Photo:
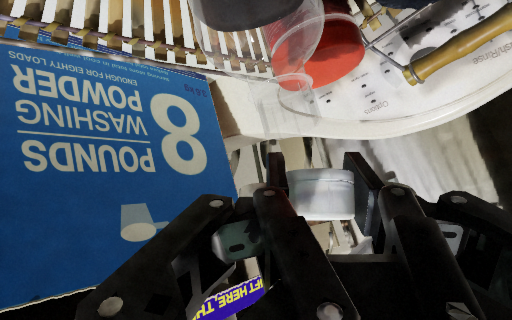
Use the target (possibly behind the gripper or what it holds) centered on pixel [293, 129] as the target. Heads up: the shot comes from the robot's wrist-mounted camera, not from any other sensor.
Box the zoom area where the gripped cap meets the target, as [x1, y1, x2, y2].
[200, 80, 390, 270]
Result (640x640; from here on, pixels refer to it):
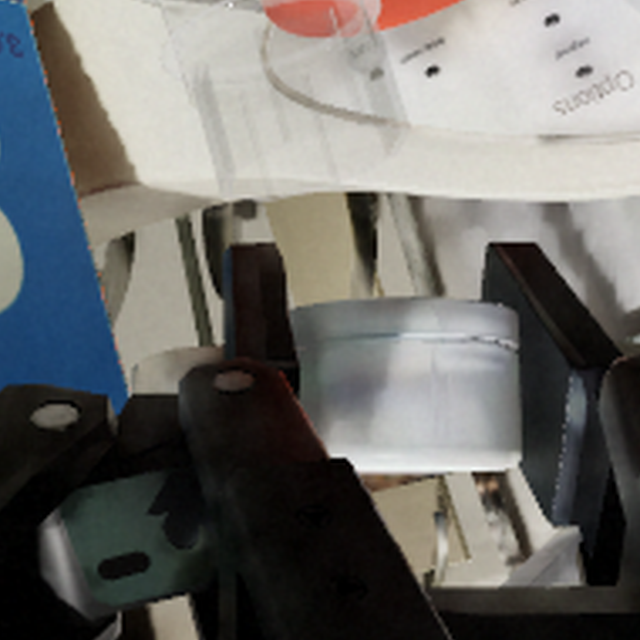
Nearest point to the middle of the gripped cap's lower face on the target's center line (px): (360, 323)
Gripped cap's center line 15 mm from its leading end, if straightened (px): (428, 429)
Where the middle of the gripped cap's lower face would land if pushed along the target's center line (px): (347, 161)
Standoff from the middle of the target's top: 22.0 mm
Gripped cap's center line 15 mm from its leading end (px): (398, 433)
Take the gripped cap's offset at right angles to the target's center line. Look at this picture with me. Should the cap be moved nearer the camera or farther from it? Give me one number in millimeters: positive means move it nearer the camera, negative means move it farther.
+2.9 mm
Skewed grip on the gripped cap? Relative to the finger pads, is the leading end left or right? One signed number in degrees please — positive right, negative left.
1.2
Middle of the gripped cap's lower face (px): (394, 317)
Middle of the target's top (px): (313, 165)
